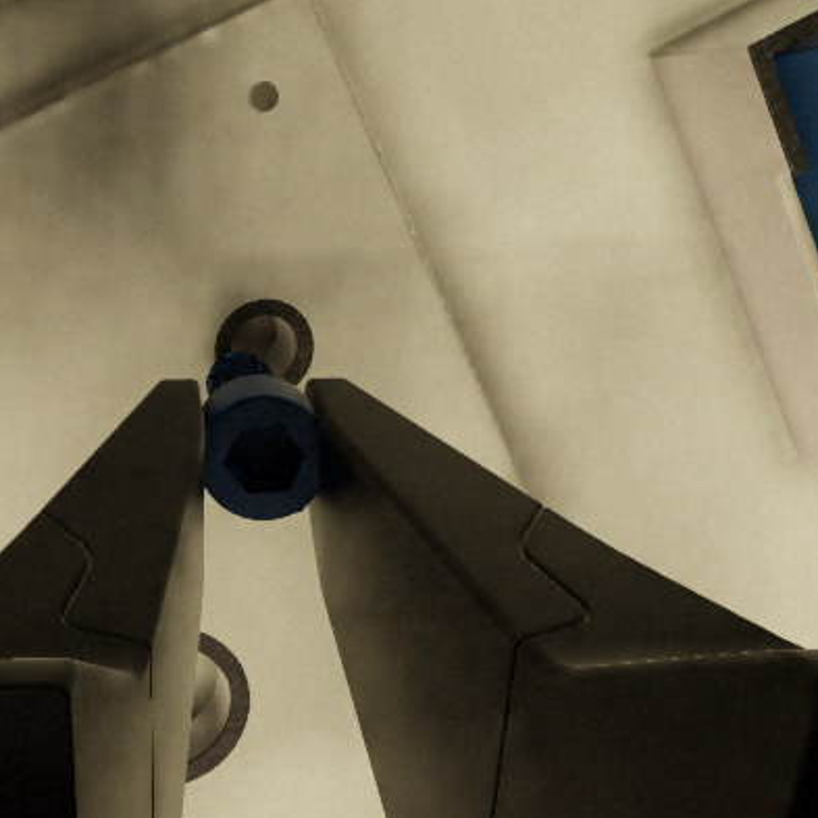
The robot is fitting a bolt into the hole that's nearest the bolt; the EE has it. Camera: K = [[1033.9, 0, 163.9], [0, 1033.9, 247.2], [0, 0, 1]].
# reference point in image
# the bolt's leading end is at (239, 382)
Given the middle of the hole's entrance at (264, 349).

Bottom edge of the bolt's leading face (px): (239, 415)
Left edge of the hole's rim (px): (230, 350)
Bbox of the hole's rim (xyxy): [230, 315, 297, 382]
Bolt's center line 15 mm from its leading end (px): (249, 416)
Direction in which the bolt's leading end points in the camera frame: [0.00, -0.12, 0.99]
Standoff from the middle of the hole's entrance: 3.7 mm
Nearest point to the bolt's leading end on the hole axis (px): (272, 355)
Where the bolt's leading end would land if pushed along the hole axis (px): (232, 375)

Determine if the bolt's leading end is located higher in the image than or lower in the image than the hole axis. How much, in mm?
Lower, 3.3 mm

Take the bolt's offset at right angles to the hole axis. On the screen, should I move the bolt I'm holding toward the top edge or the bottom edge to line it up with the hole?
top

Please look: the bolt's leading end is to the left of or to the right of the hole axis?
Left

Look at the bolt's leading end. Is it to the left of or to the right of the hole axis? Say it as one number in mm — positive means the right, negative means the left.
-4.2

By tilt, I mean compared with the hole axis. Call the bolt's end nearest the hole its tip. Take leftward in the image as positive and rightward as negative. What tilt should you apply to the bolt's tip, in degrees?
9.3°

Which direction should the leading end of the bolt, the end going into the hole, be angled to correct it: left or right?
left
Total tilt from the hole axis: 9.3°
